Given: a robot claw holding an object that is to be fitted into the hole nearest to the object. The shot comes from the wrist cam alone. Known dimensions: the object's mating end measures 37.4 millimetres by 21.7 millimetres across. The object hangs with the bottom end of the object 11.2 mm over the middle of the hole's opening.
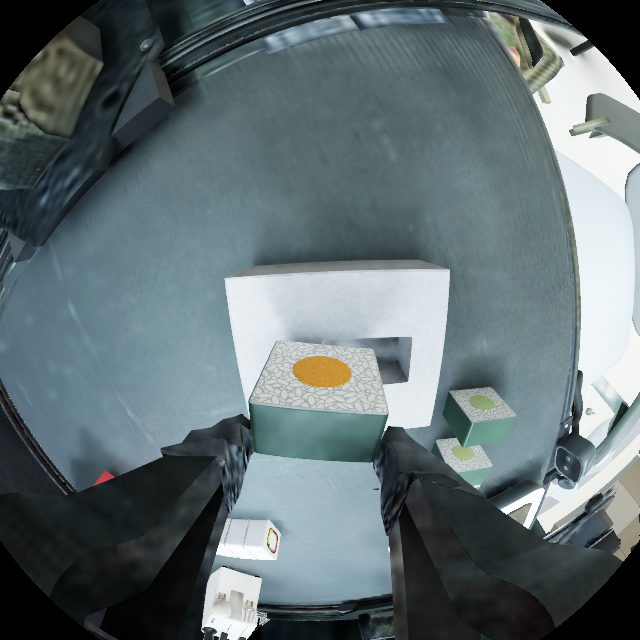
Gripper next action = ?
Swing the object's back end 4° nearer to the camera, pivoting on its leading end. Roll it 7° anticlockwise, as seen from its back end. Shift the object 18.6 mm to the right and 6.8 mm further from the camera. Then guide it straight in.
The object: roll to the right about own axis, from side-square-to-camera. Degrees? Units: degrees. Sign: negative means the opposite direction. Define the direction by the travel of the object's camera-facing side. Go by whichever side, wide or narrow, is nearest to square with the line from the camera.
1
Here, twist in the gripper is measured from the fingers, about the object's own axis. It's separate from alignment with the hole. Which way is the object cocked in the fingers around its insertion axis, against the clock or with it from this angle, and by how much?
Against the clock, 2°
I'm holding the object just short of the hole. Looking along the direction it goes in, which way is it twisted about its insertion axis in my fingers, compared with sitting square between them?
Counterclockwise
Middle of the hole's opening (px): (367, 363)
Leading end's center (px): (322, 367)
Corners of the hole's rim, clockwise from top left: (321, 339), (412, 335), (408, 382), (323, 387)
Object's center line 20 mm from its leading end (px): (320, 399)
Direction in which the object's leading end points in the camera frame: [0.05, -0.37, 0.93]
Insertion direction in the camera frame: [0.03, -0.31, 0.95]
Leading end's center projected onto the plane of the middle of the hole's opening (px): (323, 355)
